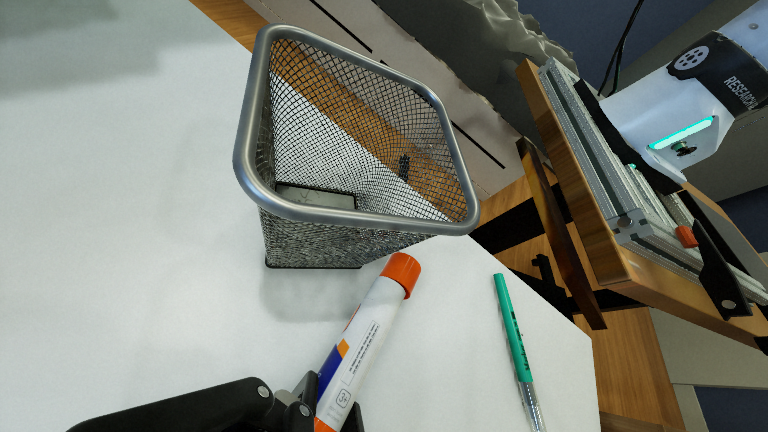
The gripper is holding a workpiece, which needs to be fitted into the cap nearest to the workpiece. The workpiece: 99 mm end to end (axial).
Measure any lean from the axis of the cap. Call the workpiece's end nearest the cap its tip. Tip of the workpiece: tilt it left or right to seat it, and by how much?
Left by 2°
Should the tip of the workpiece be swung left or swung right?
It should be swung left.
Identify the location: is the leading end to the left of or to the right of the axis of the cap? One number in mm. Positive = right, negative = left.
-2
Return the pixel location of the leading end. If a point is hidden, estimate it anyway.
(390,287)
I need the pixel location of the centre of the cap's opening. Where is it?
(393,288)
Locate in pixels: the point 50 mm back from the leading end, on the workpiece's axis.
(353,353)
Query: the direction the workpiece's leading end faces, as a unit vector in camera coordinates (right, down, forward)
[0.46, -0.62, 0.63]
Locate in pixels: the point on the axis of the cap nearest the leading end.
(392,289)
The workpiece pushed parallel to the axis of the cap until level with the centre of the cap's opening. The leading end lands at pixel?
(390,286)
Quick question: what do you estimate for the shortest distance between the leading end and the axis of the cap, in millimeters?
2 mm
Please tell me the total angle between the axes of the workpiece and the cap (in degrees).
2°
